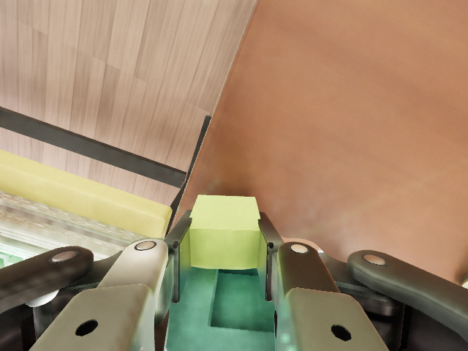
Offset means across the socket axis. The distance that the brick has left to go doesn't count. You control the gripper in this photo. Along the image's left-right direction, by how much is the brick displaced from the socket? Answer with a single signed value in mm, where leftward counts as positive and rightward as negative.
+15.1 mm

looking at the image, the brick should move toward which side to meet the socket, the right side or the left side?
the right side

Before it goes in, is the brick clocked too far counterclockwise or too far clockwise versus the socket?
counterclockwise

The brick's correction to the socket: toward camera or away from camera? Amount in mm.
Toward camera, 14.4 mm.

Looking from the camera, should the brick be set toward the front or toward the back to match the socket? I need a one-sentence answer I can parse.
It should be set toward the front.

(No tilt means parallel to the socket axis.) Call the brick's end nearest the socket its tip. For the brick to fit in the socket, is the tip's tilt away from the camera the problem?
No

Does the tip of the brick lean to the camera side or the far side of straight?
It leans to the camera side, by 5°.
